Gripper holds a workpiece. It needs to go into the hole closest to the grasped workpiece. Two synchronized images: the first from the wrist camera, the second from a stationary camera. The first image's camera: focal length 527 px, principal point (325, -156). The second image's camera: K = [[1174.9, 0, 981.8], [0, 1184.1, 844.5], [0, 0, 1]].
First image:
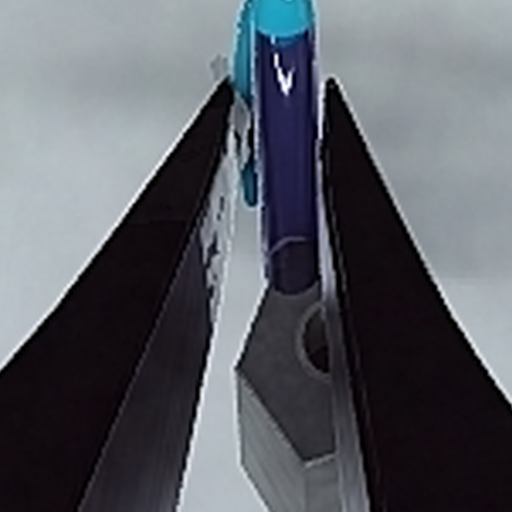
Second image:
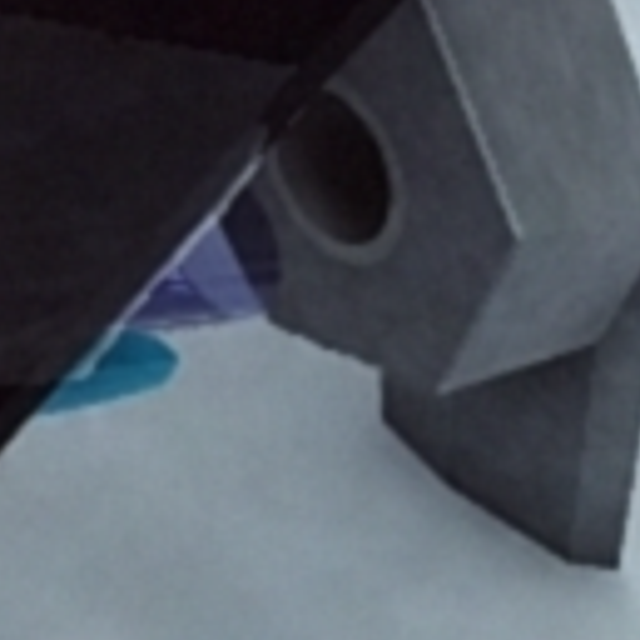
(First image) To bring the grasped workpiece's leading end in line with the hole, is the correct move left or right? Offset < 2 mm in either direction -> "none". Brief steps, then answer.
Leading end at (292, 262), hole at (333, 337)
Gap along the axis ≈ 20.0 mm
Pushed straight in, it lands at (295, 341)
Its miss has a component of 38.2 px left
Scale that way ≈ 4.82 px/mm
Offset = 38.2 / 4.82 = 7.9 mm
Answer: Right
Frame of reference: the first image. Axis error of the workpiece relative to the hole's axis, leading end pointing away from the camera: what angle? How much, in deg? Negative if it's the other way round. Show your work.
If it were straight, the workpiece would be seen about 40° from end-on
It's seen about 35° from end-on
Its rear end leans 40 - 35 = 5° toward the camera, so its leading end points away from the camera
Answer: 5
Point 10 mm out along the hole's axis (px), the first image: (333, 299)
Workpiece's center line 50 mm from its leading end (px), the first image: (285, 49)
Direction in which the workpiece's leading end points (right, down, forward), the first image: [0.01, 0.96, 0.28]
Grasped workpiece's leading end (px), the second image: (218, 239)
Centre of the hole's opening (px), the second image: (332, 168)
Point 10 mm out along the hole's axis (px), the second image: (241, 177)
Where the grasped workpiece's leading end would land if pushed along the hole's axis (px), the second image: (403, 210)
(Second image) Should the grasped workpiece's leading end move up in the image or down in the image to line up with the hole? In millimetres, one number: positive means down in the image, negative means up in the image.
-4.0
